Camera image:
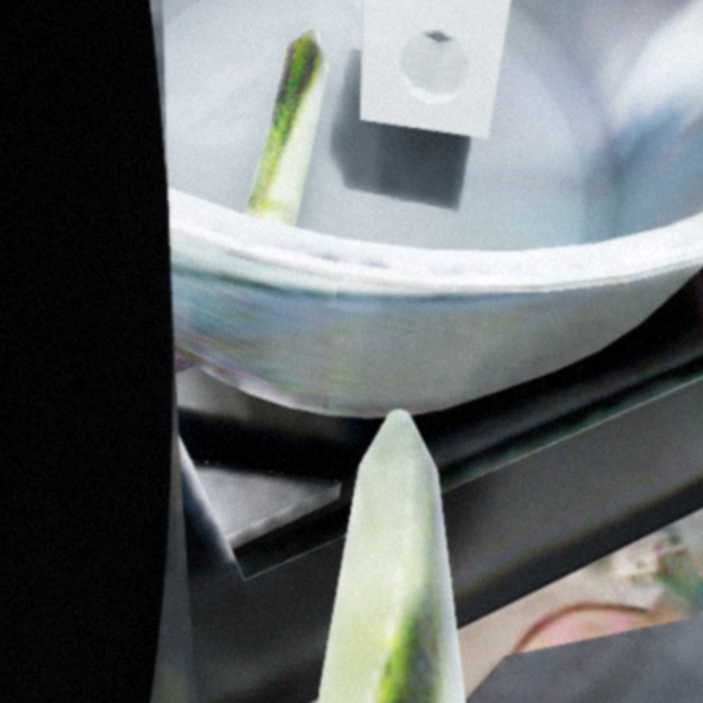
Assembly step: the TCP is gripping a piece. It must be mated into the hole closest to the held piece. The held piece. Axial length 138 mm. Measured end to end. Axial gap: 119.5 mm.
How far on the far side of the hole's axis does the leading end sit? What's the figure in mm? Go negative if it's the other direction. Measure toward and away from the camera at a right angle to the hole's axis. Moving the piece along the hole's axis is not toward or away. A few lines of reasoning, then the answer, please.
Leading end at (399, 416), hole at (433, 68)
Gap along the axis ≈ 119.5 mm
Pushed straight in, it lands at (440, 82)
Its miss has a component of 12.4 px farther from the camera
Scale that way ≈ 3.99 px/mm
Offset = 12.4 / 3.99 = 3.1 mm
Answer: 3.1

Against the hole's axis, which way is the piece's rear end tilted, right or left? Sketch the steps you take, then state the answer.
Leading end at (399, 416)
50 mm back along its center line: (390, 669)
If it were straight, that would be at (368, 672)
The difference has a component of 21.0 px right
At about 6.88 px/mm, that's 21.0 / 6.88 = 3.1 mm
Its rear end leans asin(3.1 / 50) = 4° that way, so its leading end points left
Answer: Right

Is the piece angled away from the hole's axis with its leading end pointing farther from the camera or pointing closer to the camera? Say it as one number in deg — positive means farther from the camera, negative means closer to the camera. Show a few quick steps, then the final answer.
Leading end at (399, 416)
50 mm back along its center line: (390, 669)
If it were straight, that would be at (368, 672)
The difference has a component of 4.1 px closer to the camera
At about 2.7 px/mm, that's 4.1 / 2.7 = 1.5 mm
Its rear end leans asin(1.5 / 50) = 2° that way, so its leading end points farther from the camera
Answer: 2
